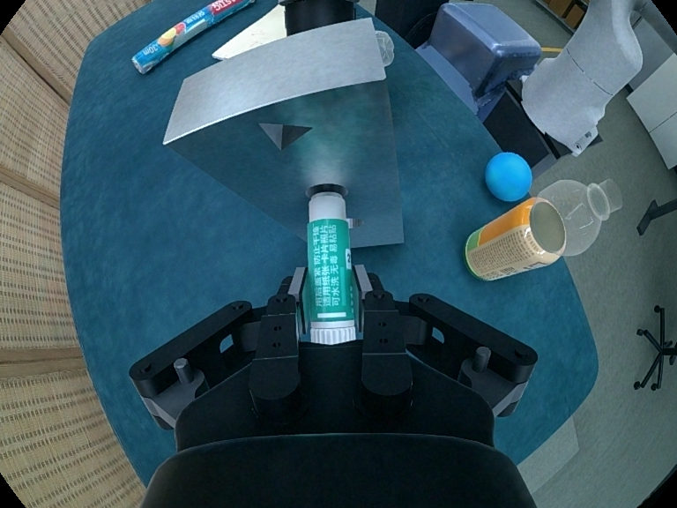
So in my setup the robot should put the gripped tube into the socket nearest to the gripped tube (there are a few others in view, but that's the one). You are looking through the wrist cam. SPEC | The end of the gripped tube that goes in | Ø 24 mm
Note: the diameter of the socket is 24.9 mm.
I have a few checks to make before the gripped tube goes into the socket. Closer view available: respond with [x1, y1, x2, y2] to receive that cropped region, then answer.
[170, 130, 410, 370]
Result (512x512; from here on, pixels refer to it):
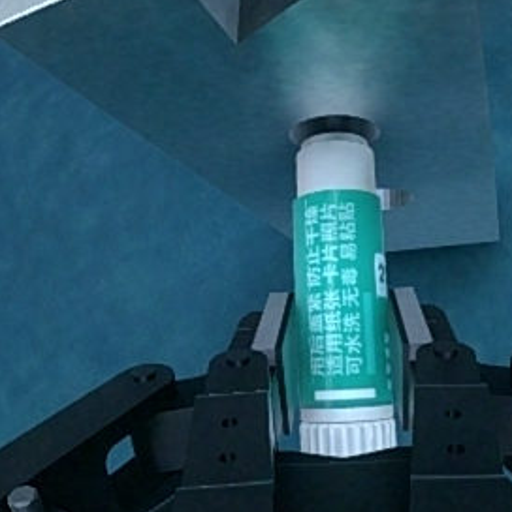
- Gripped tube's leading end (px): (334, 145)
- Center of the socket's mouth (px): (334, 134)
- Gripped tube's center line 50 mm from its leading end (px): (342, 323)
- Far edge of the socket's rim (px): (334, 152)
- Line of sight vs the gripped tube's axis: 67 degrees
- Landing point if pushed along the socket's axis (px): (334, 140)
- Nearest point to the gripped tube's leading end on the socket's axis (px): (334, 139)
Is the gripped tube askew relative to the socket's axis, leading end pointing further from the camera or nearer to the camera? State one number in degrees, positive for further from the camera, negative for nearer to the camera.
-1
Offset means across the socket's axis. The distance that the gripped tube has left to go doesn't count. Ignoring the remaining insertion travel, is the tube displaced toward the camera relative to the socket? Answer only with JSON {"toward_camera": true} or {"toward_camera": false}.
{"toward_camera": false}
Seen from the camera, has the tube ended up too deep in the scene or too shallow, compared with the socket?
Too deep
